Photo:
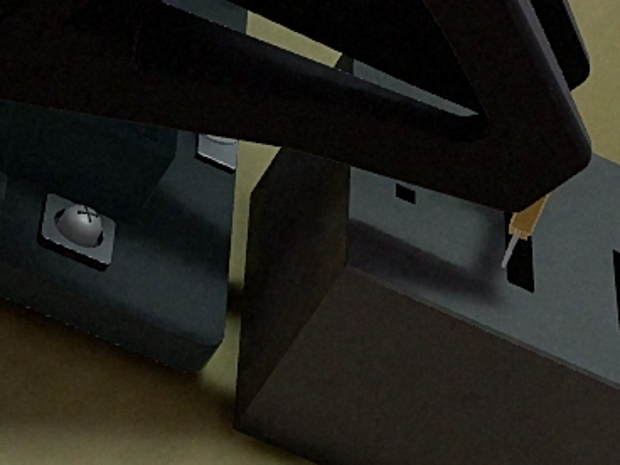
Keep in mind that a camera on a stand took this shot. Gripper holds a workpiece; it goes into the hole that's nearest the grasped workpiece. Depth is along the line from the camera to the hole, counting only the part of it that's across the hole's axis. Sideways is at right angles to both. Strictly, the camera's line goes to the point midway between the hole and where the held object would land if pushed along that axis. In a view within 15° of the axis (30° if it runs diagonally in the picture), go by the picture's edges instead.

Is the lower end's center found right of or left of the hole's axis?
Left
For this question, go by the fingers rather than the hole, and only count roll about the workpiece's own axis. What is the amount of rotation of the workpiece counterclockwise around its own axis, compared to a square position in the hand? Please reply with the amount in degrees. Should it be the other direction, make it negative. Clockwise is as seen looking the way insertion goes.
-12
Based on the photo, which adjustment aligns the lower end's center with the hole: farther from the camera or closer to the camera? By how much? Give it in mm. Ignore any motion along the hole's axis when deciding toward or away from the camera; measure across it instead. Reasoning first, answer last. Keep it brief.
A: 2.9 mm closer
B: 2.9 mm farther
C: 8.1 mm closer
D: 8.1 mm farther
Lower end at (512, 241), hole at (518, 245)
Gap along the axis ≈ 1.7 mm
Pushed straight in, it lands at (506, 249)
Its miss has a component of 10.6 px closer to the camera
Scale that way ≈ 3.68 px/mm
Offset = 10.6 / 3.68 = 2.9 mm
=> B
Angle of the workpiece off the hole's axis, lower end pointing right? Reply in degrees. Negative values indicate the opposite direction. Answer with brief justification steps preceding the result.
Lower end at (512, 241)
10 mm back along its center line: (537, 185)
If it were straight, that would be at (549, 190)
The difference has a component of 12.7 px left
At about 7.31 px/mm, that's 12.7 / 7.31 = 1.7 mm
Its rear end leans asin(1.7 / 10) = 10° that way, so its lower end points right
=> 10
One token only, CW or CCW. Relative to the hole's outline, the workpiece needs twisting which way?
CCW
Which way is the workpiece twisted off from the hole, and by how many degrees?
Clockwise, 13°
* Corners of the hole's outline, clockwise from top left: (503, 198), (530, 211), (534, 293), (507, 281)
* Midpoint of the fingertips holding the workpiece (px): (554, 139)
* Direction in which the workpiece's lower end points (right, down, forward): [-0.34, 0.73, 0.59]
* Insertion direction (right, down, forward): [-0.51, 0.67, 0.54]
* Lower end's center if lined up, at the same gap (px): (525, 237)
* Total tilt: 11°
